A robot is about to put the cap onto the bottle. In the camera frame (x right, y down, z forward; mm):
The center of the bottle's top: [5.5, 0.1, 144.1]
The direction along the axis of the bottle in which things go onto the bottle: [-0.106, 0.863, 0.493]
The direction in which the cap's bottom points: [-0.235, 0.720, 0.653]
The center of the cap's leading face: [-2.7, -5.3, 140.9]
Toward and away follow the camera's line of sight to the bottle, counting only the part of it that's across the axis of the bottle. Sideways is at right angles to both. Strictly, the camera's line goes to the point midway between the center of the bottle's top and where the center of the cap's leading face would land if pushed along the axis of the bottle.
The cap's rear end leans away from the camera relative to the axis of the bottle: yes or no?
No

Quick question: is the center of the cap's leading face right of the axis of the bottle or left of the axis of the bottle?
Left

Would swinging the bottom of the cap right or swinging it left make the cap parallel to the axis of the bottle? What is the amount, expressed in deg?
8° right

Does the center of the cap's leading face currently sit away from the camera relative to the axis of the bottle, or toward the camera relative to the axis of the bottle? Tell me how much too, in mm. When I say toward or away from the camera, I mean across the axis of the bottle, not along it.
0.7 mm toward
